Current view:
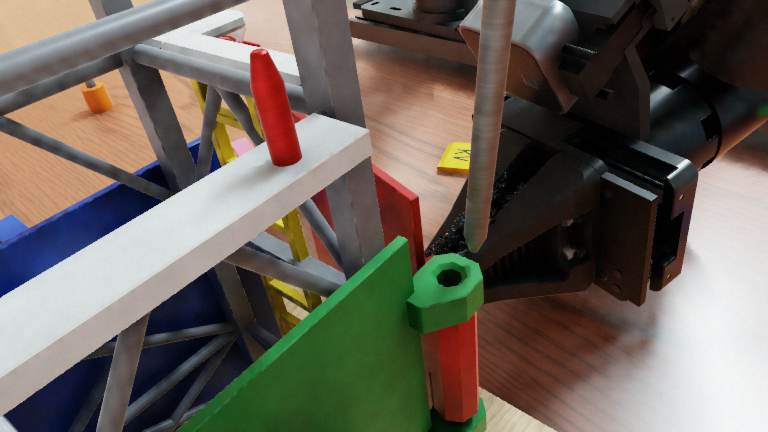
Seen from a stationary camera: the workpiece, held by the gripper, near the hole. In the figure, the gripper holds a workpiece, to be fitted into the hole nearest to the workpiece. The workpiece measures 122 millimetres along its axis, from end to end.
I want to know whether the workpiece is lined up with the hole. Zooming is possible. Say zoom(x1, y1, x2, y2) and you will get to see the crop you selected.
zoom(420, 140, 580, 300)
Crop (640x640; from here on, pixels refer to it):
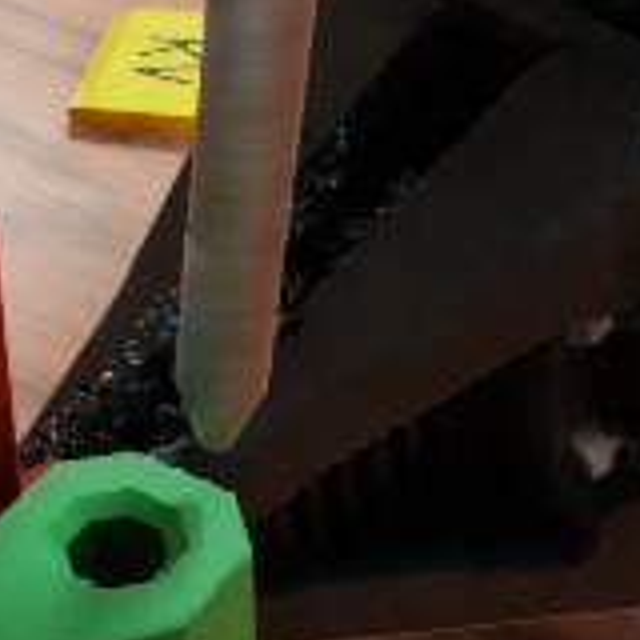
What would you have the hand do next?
Swing the workpiece's top 5 degrees to the left and 6 degrees further from the camera, pivoting on its bottom. Shift the workpiece 6.8 mm to the left and 4.7 mm nearer to the camera. Then guide it straight in.
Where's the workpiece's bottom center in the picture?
(214, 441)
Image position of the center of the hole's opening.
(116, 538)
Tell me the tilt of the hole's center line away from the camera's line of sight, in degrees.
46 degrees
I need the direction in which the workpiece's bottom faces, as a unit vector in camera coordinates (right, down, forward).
[0.04, 0.72, 0.69]
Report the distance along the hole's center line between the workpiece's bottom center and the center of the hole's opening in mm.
4.1 mm
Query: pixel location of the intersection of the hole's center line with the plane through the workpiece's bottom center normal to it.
(113, 492)
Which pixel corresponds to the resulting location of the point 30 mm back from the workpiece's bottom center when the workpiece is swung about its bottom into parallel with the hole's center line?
(202, 54)
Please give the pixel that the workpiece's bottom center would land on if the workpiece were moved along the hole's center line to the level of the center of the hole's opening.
(216, 486)
